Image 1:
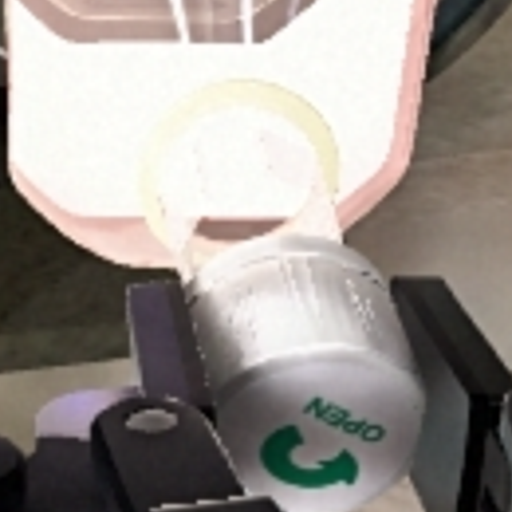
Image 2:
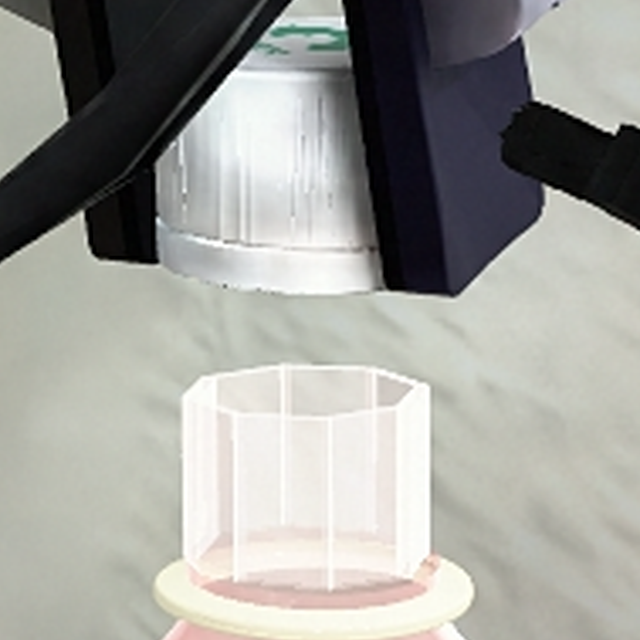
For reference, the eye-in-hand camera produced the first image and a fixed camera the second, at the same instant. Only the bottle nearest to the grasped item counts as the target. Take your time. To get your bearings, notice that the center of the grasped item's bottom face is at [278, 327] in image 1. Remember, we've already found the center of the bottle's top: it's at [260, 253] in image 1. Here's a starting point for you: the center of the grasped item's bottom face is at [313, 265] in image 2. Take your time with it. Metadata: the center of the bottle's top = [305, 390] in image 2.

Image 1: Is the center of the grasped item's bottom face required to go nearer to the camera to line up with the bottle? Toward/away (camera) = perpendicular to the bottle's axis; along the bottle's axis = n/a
Yes
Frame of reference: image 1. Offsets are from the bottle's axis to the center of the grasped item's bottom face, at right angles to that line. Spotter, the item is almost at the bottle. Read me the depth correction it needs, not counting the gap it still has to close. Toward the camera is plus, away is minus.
+4.0 mm
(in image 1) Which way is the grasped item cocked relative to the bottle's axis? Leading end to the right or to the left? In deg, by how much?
Left, 1 degree
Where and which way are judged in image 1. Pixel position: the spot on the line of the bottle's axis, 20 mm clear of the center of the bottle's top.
[280, 341]
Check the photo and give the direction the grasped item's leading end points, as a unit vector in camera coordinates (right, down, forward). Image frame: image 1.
[-0.04, -0.57, 0.82]
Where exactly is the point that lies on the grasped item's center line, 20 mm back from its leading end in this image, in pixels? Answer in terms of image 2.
[309, 72]
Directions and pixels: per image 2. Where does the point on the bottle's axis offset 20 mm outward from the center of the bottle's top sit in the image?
[303, 198]
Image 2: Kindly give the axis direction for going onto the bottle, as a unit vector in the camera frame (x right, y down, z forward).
[0.03, 0.97, 0.24]
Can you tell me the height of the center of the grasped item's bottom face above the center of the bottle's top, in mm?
12.3 mm
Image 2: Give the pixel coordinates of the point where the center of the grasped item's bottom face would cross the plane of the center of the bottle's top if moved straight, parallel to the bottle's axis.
[314, 381]
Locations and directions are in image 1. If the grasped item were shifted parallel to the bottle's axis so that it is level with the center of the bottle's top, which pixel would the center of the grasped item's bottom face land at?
[266, 275]
